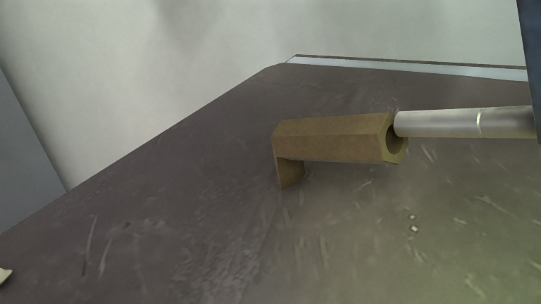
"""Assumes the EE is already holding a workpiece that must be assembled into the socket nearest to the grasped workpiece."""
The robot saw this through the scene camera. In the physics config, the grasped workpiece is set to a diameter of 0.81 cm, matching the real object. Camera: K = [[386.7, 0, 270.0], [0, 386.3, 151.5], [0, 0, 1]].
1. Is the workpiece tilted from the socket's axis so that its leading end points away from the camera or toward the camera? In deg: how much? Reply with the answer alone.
0°
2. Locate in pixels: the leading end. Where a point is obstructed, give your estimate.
(398, 124)
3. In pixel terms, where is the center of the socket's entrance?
(394, 139)
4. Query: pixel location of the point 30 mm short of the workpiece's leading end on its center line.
(504, 122)
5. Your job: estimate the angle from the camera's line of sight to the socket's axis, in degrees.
58°
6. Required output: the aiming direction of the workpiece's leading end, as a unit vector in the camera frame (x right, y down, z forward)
[-0.65, -0.04, 0.76]
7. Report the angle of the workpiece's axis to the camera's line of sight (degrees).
59°
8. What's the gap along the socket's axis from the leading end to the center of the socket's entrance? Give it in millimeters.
1.6 mm
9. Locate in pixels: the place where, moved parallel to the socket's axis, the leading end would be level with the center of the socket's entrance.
(394, 124)
